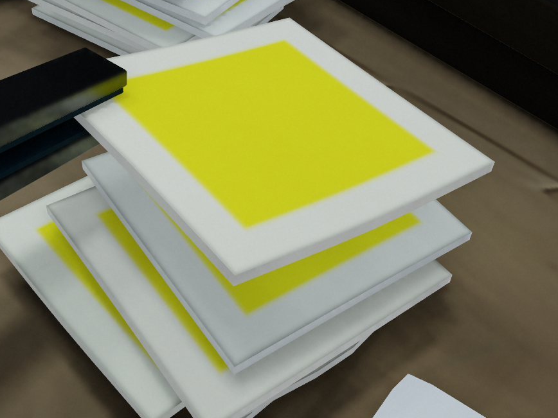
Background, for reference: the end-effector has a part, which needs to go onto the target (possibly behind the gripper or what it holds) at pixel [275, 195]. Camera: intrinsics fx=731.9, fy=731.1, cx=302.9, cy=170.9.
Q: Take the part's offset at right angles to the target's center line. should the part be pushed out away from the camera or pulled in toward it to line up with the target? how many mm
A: pushed out away from the camera, 2 mm
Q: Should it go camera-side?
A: No.
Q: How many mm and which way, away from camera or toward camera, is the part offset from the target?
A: 2 mm toward the camera.
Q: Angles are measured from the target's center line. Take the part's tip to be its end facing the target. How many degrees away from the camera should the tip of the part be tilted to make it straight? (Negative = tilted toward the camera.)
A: 3.6°
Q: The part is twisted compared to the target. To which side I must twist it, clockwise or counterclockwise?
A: Clockwise
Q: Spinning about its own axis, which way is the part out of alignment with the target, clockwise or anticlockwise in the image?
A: It's out anticlockwise.
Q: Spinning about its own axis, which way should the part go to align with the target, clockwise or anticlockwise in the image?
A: It should go clockwise.
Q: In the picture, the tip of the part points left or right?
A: left
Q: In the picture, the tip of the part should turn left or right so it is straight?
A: right
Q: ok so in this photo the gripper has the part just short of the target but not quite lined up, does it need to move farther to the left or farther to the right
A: farther to the right
